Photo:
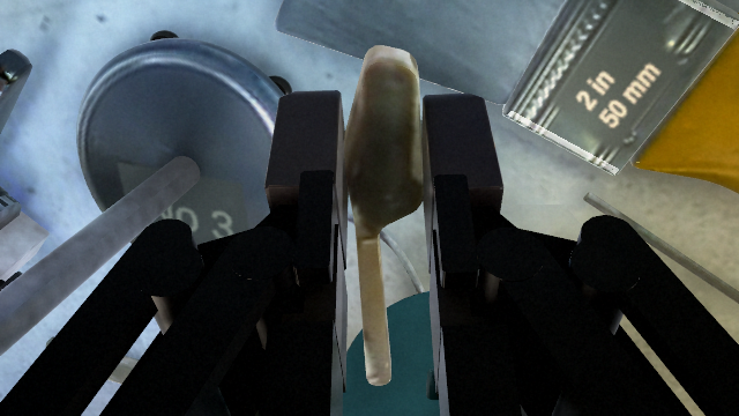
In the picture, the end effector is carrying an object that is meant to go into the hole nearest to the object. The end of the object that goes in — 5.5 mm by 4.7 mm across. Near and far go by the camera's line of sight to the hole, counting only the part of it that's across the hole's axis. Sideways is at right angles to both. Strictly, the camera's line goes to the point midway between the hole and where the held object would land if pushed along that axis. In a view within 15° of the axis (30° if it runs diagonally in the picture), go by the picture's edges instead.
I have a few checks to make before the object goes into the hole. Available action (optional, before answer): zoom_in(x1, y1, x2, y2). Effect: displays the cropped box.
zoom_in(290, 226, 480, 416)
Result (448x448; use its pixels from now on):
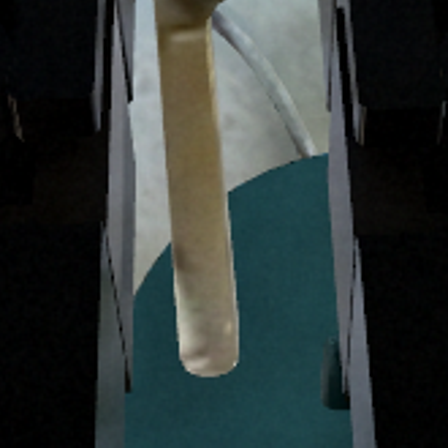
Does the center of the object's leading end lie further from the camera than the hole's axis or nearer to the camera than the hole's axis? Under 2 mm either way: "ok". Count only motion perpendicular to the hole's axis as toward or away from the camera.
Nearer
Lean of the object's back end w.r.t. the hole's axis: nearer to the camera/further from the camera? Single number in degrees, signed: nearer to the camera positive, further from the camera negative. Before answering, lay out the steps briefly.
Leading end at (210, 353)
30 mm back along its center line: (189, 78)
If it were straight, that would be at (112, 166)
The difference has a component of 60.1 px further from the camera
At about 12.12 px/mm, that's 60.1 / 12.12 = 5.0 mm
Its back end leans asin(5.0 / 30) = 10° that way, so its leading end points nearer to the camera
Final answer: -10
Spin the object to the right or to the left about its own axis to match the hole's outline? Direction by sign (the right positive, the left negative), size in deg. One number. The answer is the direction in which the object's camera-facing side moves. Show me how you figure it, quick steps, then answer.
Across its leading end, its midline runs from (182, 354) to (237, 352)
Matched to the hole, that would run from (183, 350) to (237, 355)
So it's rolled about 9° to the right
Final answer: -9
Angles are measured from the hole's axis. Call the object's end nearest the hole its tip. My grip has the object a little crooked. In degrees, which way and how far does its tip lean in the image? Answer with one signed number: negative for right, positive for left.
14°
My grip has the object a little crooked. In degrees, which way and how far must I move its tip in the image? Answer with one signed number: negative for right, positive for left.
-14°
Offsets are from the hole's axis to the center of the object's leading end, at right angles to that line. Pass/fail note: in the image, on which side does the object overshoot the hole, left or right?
Left
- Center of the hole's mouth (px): (356, 372)
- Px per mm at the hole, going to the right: 10.1
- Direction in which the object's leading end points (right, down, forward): [0.06, 0.79, 0.62]
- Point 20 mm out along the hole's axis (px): (323, 280)
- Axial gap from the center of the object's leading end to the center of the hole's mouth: 30.2 mm
